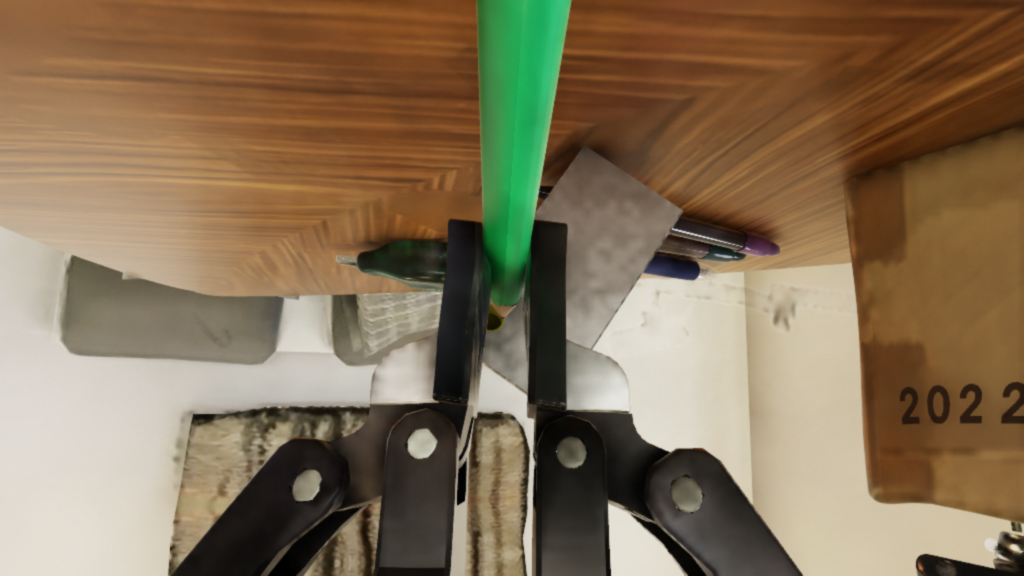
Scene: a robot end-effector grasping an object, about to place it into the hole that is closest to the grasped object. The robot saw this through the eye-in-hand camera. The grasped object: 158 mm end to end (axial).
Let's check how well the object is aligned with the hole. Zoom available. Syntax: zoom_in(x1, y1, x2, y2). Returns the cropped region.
zoom_in(460, 280, 560, 380)
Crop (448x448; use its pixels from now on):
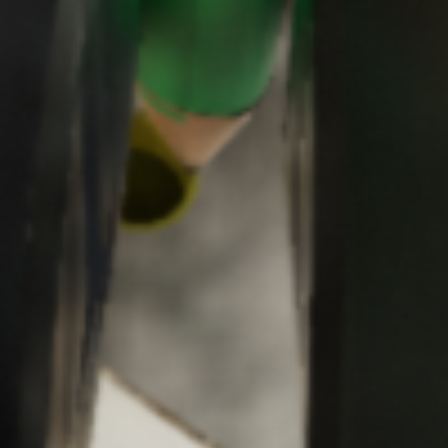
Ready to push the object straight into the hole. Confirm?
No. Tilt the object's back end 9.4° toward the bottom of the picture, pivoting on its leading end. Shift the object 3.6 mm left. Then slide it straight in.
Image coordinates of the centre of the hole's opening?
[134, 169]
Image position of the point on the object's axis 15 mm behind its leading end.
[196, 99]
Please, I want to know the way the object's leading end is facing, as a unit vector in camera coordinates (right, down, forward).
[-0.04, 0.34, 0.94]
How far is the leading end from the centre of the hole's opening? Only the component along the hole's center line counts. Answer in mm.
Can't tell exactly from nearly end-on: probably 0 to 11 mm. A look from the side would help.
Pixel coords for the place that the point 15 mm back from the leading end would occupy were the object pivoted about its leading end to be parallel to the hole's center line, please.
[197, 140]
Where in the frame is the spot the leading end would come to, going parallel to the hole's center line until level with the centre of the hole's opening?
[190, 175]
